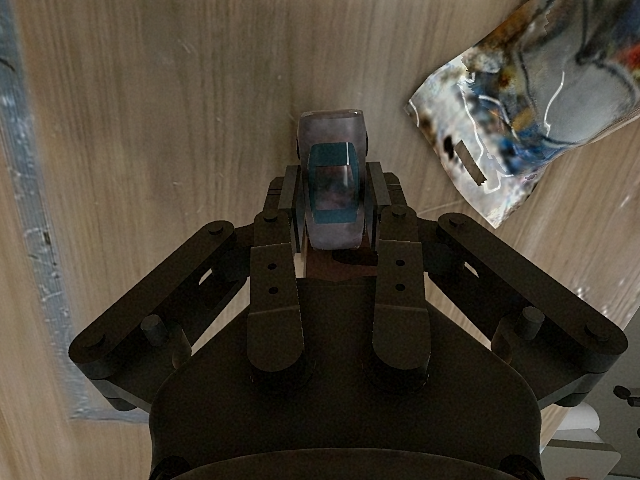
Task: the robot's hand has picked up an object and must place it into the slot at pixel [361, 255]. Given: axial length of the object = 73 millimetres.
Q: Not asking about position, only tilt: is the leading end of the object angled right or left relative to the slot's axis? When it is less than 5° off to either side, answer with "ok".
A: Right

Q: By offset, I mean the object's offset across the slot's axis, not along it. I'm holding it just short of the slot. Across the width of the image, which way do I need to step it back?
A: To the right.

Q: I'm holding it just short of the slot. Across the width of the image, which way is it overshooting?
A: To the left.

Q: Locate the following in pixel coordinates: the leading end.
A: (336, 248)

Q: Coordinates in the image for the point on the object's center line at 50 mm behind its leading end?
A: (332, 161)

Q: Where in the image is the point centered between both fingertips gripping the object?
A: (333, 189)

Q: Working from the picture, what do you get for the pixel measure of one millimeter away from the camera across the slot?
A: 1.3

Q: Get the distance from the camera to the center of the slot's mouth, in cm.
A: 18.6 cm

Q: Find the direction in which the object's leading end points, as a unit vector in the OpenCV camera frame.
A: [0.06, 0.76, 0.64]

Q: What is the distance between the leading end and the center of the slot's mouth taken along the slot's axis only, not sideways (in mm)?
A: 2 mm

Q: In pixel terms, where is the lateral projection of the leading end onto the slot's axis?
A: (361, 253)

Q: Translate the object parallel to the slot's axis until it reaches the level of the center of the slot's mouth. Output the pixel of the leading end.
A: (335, 250)

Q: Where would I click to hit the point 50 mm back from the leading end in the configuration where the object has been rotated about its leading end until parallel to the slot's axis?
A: (351, 163)
